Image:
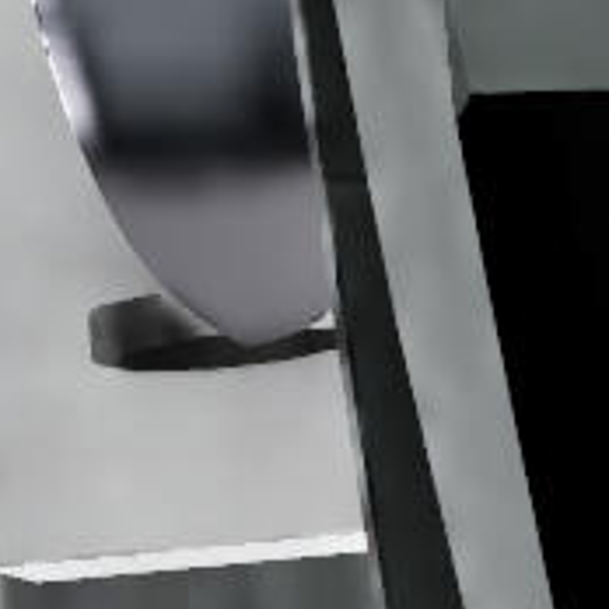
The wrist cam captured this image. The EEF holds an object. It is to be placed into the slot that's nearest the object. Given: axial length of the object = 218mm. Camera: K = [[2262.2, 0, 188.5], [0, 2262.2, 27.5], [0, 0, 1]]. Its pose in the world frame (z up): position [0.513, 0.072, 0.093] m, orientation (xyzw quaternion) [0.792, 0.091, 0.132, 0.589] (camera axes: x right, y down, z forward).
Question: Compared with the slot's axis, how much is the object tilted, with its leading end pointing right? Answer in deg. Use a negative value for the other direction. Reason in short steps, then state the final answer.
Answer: Leading end at [263, 339]
50 mm back along its center line: [227, 97]
If it were straight, that would be at [239, 215]
The difference has a component of 11.2 px left
At about 18.4 px/mm, that's 11.2 / 18.4 = 0.6 mm
Its tail end leans asin(0.6 / 50) = 1° that way, so its leading end points right
Answer: 1

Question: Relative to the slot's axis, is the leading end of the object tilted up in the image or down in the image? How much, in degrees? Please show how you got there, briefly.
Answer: Leading end at [263, 339]
50 mm back along its center line: [227, 97]
If it were straight, that would be at [239, 215]
The difference has a component of 120.2 px up in the image
At about 18.02 px/mm, that's 120.2 / 18.02 = 6.7 mm
Its tail end leans asin(6.7 / 50) = 8° that way, so its leading end points down in the image
Answer: 8° down

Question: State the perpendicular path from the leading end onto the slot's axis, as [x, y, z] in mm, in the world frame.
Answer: [-2.2, -0.9, -1.4]

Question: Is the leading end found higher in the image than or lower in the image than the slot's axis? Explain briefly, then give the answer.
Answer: Leading end at [263, 339], slot at [229, 324]
Gap along the axis ≈ 0.2 mm
Pushed straight in, it lands at [263, 339]
Its miss has a component of 15.7 px down in the image
Scale that way ≈ 13.28 px/mm
Offset = 15.7 / 13.28 = 1.2 mm
Answer: lower

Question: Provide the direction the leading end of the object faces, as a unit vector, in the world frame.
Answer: [0.35, -0.93, 0.13]

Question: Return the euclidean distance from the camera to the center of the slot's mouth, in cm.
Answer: 17.2 cm
